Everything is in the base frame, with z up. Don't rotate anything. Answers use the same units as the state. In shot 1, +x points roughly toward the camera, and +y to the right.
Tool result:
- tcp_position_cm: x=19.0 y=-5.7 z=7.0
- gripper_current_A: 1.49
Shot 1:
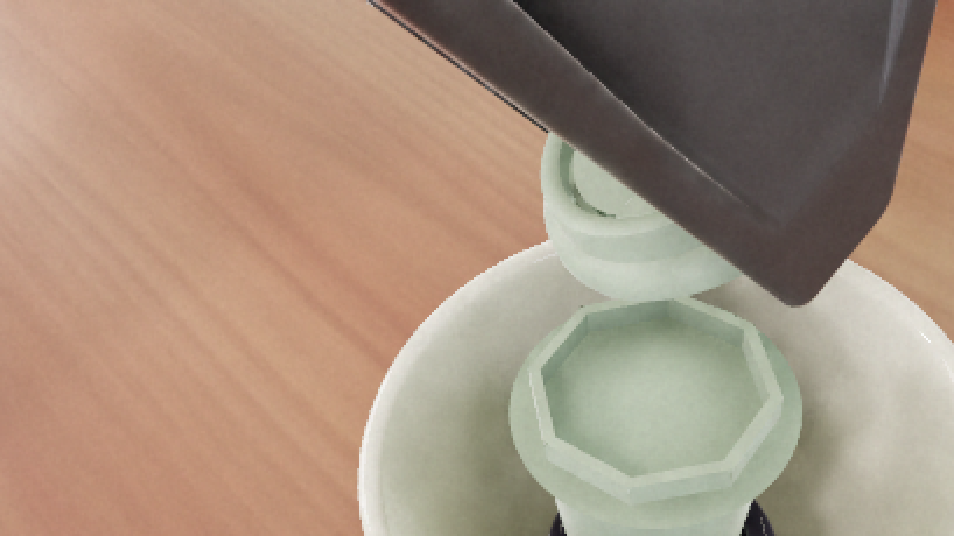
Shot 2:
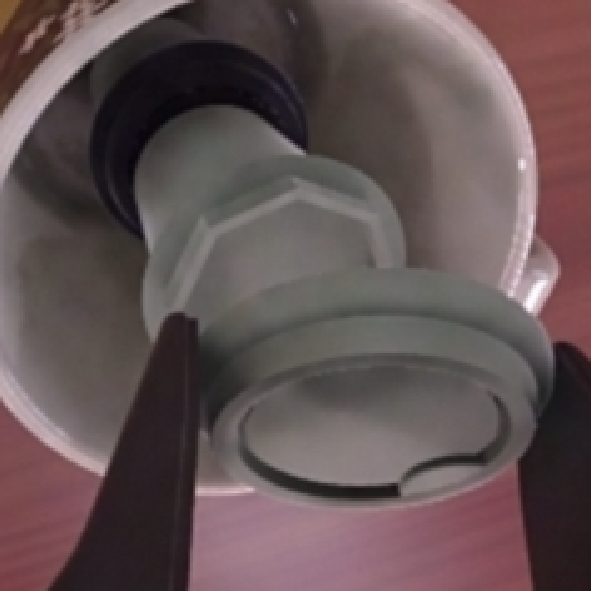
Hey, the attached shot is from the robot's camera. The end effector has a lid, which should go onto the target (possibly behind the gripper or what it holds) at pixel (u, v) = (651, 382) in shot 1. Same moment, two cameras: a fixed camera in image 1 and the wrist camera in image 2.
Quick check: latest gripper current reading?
1.49 A
